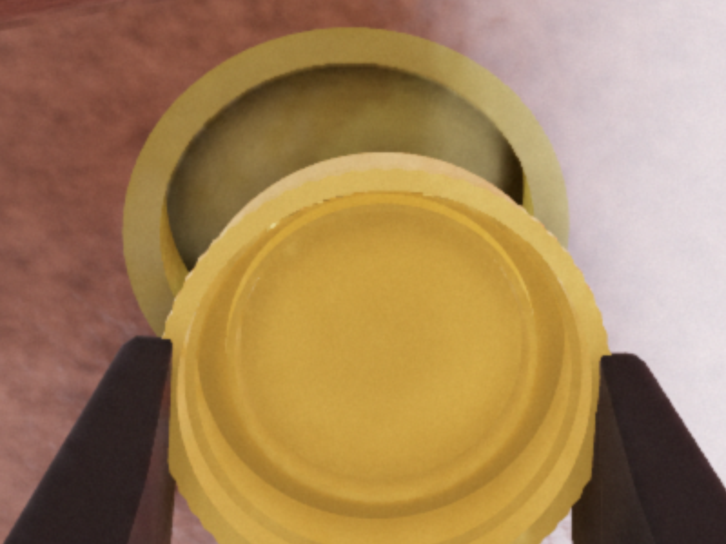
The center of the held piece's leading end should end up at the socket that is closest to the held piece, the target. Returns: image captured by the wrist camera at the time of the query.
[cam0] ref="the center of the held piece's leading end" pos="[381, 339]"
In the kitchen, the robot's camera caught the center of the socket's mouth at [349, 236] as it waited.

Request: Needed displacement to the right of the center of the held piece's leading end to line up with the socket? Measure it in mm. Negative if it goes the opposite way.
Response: -2.0
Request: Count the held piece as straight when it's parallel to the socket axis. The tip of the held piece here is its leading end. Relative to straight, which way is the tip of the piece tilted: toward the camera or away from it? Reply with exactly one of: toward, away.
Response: away
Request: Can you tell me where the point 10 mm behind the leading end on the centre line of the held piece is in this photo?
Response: [385, 379]
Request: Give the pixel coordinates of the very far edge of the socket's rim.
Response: [362, 395]
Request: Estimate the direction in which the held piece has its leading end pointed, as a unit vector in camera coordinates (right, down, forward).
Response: [-0.11, -0.17, 0.98]
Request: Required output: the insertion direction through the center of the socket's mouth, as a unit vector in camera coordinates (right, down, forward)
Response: [-0.12, -0.40, 0.91]
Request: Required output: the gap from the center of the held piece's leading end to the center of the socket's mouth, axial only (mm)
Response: 18.1 mm
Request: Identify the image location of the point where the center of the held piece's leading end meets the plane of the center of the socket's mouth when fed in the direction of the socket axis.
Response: [372, 234]
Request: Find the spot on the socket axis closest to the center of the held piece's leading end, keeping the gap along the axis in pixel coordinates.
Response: [356, 342]
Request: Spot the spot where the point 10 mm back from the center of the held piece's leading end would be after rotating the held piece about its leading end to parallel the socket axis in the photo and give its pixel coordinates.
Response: [388, 409]
